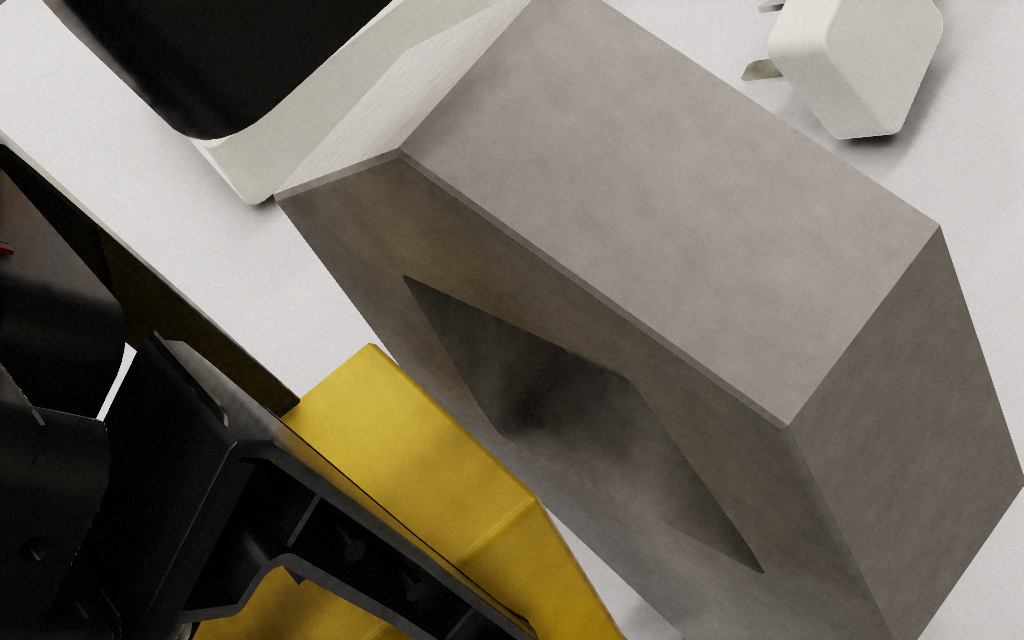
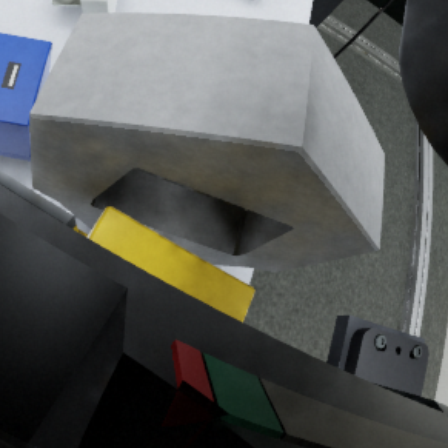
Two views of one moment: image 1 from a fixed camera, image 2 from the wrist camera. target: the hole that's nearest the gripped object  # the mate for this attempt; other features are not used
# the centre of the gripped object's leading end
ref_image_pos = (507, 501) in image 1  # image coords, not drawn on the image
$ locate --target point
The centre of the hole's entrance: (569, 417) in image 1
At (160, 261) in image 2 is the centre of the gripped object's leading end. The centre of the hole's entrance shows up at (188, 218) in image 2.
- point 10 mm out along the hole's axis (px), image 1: (526, 470)
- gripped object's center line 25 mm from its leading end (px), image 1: (372, 616)
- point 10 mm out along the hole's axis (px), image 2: (180, 251)
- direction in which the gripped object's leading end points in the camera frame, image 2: [0.41, -0.79, 0.45]
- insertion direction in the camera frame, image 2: [0.25, -0.89, 0.37]
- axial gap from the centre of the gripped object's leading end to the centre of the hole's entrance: 13.8 mm
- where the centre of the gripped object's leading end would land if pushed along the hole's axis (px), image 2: (172, 218)
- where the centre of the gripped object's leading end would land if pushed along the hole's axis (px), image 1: (565, 429)

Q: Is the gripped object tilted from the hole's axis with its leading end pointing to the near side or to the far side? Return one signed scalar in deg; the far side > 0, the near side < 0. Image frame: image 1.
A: -5

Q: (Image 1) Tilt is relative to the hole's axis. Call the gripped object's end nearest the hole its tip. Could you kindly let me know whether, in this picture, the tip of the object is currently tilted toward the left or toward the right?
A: The tip is tilted toward the right.

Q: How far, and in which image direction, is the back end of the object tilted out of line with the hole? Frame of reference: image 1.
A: 10° to the left

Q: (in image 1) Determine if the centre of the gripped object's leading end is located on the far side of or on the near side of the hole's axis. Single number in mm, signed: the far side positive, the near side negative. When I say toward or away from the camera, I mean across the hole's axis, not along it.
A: 6.4

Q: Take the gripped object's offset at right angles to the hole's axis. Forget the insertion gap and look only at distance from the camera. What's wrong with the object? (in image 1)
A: Too far from the camera.

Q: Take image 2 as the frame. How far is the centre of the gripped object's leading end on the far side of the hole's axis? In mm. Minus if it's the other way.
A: 4.1
